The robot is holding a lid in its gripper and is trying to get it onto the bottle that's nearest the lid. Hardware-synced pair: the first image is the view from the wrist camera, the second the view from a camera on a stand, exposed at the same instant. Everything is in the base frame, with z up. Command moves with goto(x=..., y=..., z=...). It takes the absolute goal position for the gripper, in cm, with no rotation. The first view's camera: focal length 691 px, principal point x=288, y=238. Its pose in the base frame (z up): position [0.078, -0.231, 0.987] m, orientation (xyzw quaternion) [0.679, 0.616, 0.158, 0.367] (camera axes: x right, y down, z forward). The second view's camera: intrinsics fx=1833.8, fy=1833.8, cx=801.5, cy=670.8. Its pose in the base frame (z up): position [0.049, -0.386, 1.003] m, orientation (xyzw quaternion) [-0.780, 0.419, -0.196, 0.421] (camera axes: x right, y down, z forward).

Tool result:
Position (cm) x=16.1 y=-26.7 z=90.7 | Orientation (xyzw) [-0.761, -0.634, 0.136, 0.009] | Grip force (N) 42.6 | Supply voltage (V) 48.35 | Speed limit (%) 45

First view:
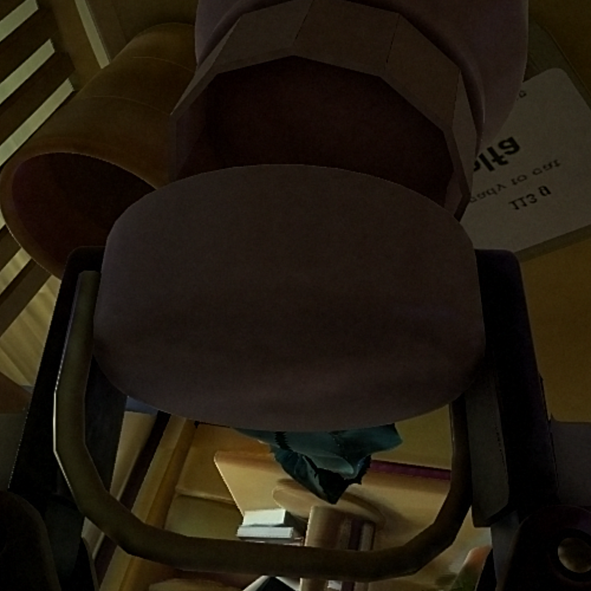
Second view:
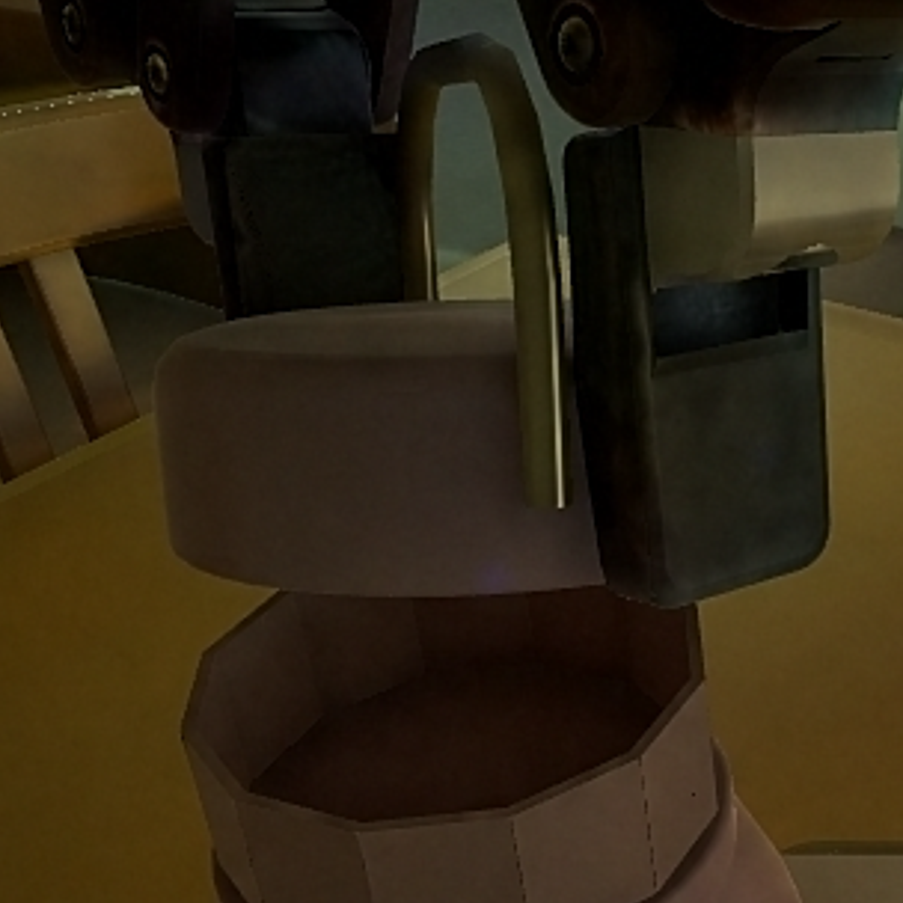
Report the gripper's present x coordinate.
16.1 cm
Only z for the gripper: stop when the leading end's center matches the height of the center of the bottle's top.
goto(x=16.1, y=-26.7, z=89.3)
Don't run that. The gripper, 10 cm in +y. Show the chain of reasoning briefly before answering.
Now at x=16.1 y=-26.7 z=90.7
Move by x=0.0 y=10.0 z=0.0
x: 16.1 + 0.0 = 16.1
y: -26.7 + 10.0 = -16.7
z: 90.7 + 0.0 = 90.7
Answer: goto(x=16.1, y=-16.7, z=90.7)
